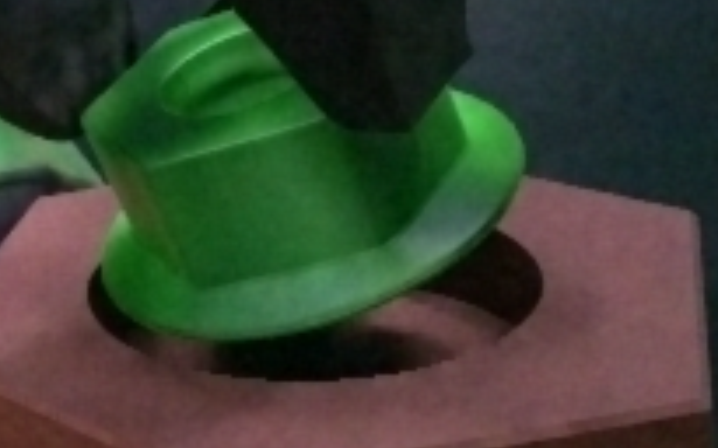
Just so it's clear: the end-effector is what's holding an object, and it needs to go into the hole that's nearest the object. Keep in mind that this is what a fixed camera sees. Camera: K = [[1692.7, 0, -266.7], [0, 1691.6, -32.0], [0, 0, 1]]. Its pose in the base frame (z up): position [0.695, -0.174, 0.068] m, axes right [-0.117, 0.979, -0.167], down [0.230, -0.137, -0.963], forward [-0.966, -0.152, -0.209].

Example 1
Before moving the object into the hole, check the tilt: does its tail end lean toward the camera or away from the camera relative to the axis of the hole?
Toward
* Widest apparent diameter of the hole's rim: 456 px
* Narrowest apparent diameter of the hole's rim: 183 px
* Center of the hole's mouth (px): (305, 278)
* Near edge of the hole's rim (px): (315, 380)
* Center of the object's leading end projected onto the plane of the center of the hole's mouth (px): (311, 279)
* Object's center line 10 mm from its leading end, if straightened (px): (291, 89)

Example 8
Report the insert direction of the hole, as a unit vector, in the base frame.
[0.00, 0.00, -1.00]
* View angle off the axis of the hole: 66°
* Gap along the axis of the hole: 5.8 mm

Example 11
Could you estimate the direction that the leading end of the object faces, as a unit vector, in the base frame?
[-0.09, 0.29, -0.95]
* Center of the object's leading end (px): (304, 210)

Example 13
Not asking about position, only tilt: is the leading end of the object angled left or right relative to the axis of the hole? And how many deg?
16° right
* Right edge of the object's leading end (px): (524, 146)
